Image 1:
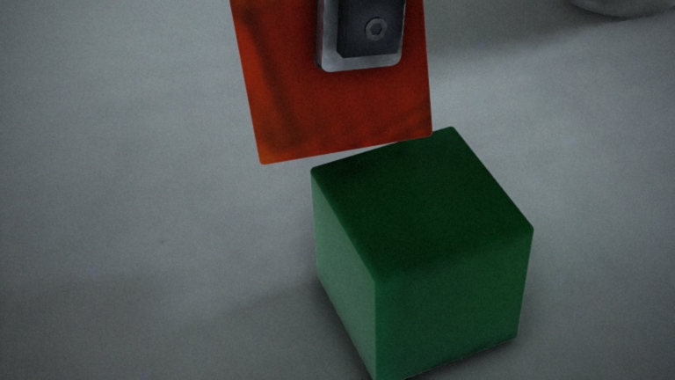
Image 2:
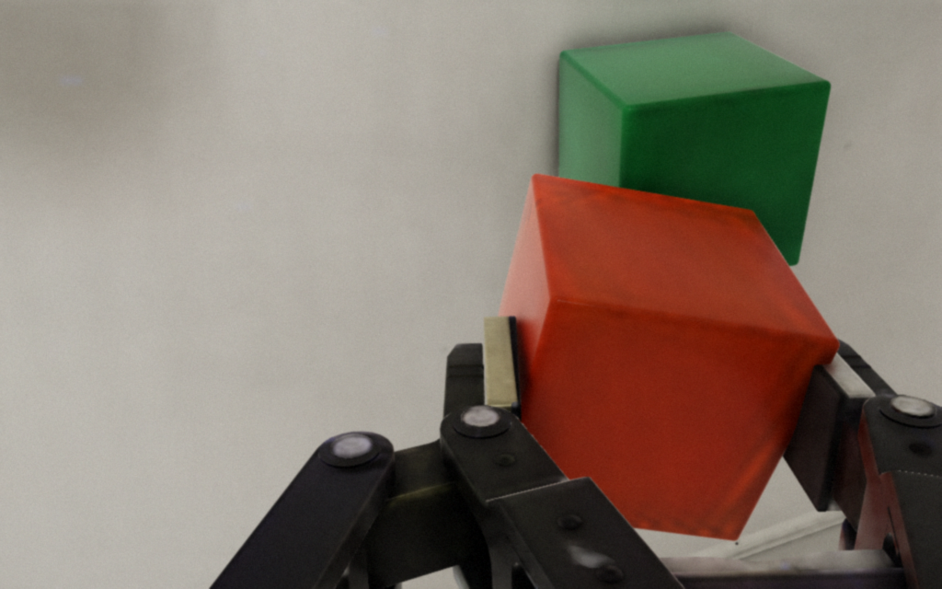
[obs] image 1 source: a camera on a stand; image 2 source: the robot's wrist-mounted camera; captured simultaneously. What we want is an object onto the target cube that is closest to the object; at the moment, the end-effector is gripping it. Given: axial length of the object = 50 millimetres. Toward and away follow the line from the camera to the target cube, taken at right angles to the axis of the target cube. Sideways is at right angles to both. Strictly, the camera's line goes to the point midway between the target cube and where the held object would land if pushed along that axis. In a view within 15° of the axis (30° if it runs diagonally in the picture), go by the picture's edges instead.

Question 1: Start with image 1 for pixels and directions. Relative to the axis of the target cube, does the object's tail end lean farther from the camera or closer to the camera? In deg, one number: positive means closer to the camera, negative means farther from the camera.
-11
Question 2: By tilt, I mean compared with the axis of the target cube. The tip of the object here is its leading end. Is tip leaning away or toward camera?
toward
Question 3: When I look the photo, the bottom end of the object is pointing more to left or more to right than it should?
right
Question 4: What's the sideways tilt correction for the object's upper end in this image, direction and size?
Right, 5°
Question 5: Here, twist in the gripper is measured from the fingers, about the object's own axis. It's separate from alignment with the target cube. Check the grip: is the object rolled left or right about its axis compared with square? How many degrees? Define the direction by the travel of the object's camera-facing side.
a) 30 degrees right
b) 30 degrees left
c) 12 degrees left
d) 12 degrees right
c
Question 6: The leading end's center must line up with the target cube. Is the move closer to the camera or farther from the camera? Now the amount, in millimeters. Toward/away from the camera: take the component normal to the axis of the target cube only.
Closer, 23.2 mm
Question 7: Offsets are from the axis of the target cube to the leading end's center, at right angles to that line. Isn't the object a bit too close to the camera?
No
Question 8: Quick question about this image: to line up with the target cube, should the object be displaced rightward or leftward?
It should be displaced rightward.
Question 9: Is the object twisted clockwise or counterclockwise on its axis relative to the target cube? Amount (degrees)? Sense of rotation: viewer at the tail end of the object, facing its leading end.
Clockwise, 13 degrees
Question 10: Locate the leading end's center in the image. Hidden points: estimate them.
(335, 112)
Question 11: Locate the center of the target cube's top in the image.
(418, 195)
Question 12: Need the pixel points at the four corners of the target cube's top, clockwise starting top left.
(307, 166), (453, 122), (537, 228), (376, 282)
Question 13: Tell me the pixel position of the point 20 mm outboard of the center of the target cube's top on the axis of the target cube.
(419, 143)
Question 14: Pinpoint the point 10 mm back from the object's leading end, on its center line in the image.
(331, 82)
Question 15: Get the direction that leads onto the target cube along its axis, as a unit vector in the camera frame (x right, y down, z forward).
[0.03, 0.72, 0.69]
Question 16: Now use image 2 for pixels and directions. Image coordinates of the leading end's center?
(613, 286)
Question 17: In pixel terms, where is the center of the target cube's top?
(720, 194)
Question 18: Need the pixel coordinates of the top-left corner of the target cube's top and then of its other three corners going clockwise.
(624, 107), (835, 80), (801, 267), (615, 297)
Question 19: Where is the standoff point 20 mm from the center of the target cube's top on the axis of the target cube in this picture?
(762, 231)
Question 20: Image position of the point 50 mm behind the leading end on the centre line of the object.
(655, 434)
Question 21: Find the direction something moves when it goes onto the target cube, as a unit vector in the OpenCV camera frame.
[-0.20, -0.51, 0.84]
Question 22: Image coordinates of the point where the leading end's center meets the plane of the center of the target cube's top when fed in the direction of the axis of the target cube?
(594, 259)
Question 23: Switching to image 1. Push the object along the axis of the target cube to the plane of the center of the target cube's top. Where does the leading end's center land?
(336, 144)
